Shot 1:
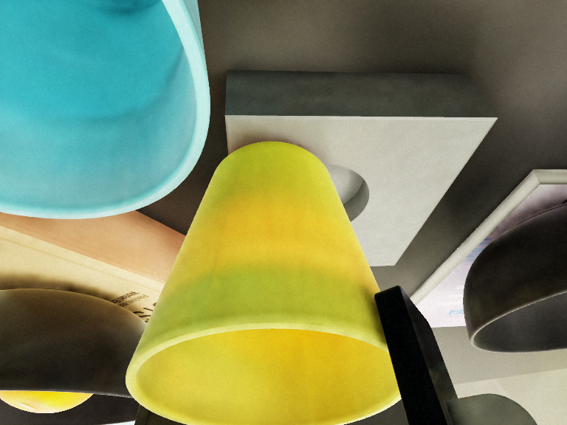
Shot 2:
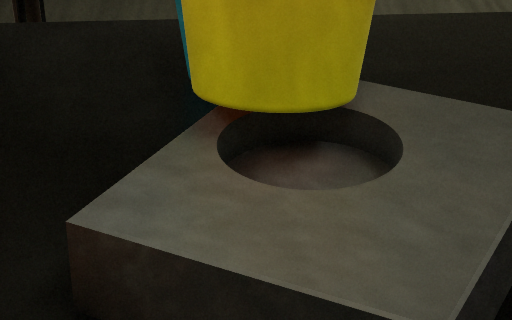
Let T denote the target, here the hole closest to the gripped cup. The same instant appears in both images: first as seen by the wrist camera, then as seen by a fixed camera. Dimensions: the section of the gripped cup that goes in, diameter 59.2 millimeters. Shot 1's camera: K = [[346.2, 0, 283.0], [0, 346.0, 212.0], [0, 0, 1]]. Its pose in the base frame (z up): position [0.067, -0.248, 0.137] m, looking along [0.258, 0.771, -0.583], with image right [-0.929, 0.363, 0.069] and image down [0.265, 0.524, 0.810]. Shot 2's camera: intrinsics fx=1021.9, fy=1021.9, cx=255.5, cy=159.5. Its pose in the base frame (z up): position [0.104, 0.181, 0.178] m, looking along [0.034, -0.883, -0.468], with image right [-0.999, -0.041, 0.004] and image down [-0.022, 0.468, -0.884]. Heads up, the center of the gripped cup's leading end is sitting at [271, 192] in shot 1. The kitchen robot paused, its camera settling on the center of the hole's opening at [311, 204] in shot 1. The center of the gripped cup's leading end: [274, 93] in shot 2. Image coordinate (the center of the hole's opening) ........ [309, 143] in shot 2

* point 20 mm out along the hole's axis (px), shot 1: [316, 237]
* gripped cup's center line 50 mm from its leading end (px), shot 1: [271, 284]
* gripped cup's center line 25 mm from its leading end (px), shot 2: [277, 19]
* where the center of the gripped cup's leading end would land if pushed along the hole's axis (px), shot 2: [273, 109]
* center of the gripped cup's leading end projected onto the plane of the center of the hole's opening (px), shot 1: [271, 182]

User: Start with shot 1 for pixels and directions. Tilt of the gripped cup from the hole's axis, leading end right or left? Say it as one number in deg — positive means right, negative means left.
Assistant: 2

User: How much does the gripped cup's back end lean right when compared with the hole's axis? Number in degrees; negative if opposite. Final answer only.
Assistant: -2

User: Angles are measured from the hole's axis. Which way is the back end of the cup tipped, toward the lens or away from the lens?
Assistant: Toward the lens

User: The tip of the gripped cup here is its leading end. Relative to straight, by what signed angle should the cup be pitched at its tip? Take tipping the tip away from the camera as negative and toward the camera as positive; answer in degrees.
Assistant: +11°

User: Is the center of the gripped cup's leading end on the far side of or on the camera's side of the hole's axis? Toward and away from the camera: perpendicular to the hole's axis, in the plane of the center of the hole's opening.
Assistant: camera's side

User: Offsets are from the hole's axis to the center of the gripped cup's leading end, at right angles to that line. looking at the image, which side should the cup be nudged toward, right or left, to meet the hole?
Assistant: right

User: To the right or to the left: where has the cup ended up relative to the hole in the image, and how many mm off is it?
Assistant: To the left, 18.5 mm
